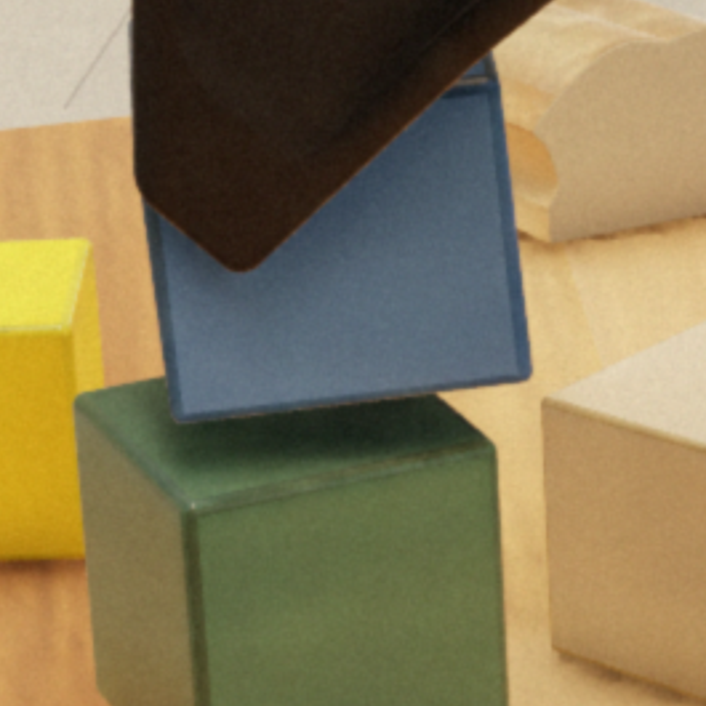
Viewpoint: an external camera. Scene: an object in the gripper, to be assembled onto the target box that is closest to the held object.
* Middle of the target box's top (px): (279, 415)
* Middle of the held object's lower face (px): (344, 343)
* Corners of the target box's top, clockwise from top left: (66, 390), (370, 328), (503, 440), (182, 508)
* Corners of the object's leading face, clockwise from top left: (165, 304), (508, 261), (535, 386), (171, 430)
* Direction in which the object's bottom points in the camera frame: [0.15, 0.91, 0.38]
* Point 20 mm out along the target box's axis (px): (265, 198)
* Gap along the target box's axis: 5.4 mm
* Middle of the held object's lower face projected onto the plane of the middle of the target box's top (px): (348, 401)

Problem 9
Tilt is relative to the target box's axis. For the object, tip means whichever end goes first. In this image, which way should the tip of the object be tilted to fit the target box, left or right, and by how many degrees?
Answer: Left, 3 degrees

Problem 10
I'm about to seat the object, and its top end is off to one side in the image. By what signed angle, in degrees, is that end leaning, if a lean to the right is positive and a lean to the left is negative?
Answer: -3°

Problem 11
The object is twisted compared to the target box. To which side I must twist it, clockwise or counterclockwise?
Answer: Counterclockwise

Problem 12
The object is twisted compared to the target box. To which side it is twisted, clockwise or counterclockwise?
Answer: Clockwise

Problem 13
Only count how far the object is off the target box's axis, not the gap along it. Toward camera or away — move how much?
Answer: 2.0 mm toward the camera.

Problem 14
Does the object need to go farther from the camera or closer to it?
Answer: Closer to the camera, by 2.0 mm.
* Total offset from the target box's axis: 6.3 mm
